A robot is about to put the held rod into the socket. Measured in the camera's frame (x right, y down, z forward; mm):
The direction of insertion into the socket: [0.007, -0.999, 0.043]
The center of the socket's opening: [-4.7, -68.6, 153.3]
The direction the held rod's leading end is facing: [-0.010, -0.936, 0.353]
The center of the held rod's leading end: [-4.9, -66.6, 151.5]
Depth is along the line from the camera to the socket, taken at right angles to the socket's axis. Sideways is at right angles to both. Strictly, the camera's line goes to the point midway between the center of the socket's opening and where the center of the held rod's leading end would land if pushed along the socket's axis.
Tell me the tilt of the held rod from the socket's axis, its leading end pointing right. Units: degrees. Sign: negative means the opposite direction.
0
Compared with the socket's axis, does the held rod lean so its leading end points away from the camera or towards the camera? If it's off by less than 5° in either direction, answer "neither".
Away
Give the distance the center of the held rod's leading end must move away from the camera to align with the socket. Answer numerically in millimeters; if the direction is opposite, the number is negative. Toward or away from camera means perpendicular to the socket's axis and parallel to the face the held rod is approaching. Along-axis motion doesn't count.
2
